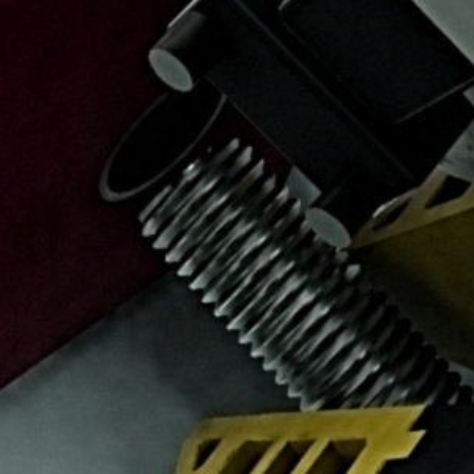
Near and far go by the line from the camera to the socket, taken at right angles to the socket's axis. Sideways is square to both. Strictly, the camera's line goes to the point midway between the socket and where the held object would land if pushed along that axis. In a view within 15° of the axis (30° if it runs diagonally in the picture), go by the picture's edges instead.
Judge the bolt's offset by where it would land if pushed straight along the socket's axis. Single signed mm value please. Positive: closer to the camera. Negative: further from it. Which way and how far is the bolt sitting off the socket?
-1.2
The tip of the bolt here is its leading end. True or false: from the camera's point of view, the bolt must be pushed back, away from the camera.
False
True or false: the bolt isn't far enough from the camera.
False
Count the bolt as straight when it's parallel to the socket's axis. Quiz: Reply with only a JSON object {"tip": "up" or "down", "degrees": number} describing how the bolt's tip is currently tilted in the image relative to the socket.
{"tip": "up", "degrees": 3.5}
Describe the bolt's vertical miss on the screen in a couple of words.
Too far down
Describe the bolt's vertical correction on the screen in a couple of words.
Move it up
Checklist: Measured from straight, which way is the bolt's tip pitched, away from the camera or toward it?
The tip is pitched 14.3° toward the camera.
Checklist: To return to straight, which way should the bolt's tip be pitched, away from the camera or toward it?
The tip should be pitched 14.3° away from the camera.
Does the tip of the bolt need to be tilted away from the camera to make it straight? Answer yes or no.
yes
